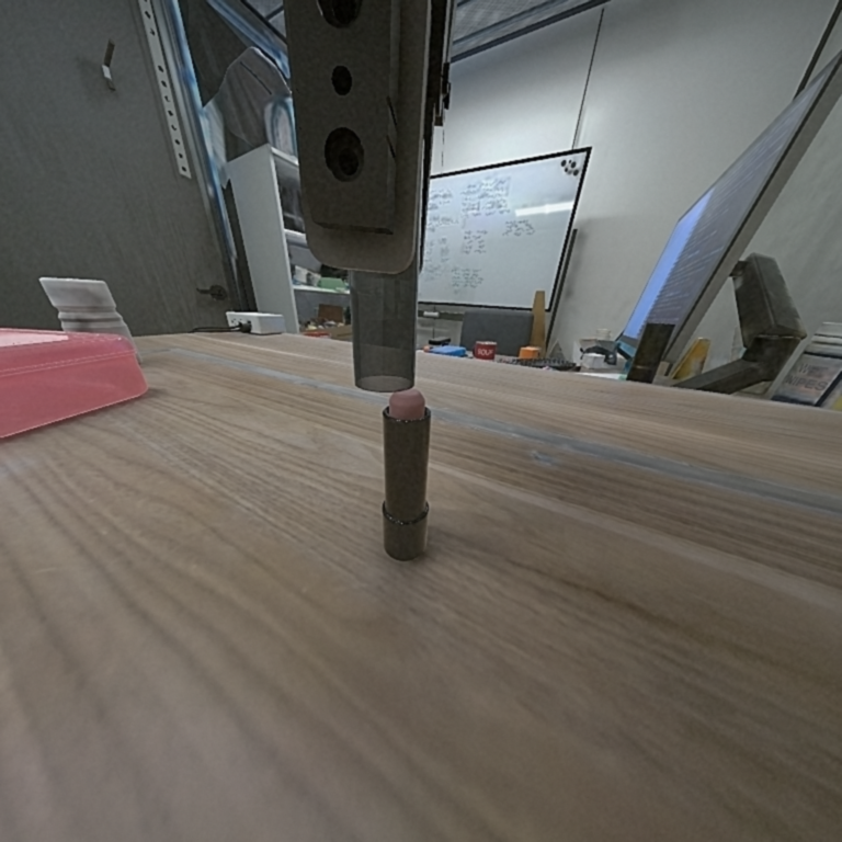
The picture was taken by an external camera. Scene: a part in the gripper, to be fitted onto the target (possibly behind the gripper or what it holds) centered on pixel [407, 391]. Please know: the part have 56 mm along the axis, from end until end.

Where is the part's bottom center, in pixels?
(385, 383)
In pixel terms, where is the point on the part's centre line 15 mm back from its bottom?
(384, 333)
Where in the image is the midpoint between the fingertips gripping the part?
(376, 240)
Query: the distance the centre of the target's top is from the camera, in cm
8.0 cm
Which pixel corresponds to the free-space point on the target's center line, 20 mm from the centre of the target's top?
(408, 323)
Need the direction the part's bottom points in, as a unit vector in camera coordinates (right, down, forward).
[-0.05, 0.91, 0.42]
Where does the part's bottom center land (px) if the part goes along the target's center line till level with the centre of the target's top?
(385, 389)
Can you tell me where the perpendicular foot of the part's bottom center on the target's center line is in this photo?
(407, 384)
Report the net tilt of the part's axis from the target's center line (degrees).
1
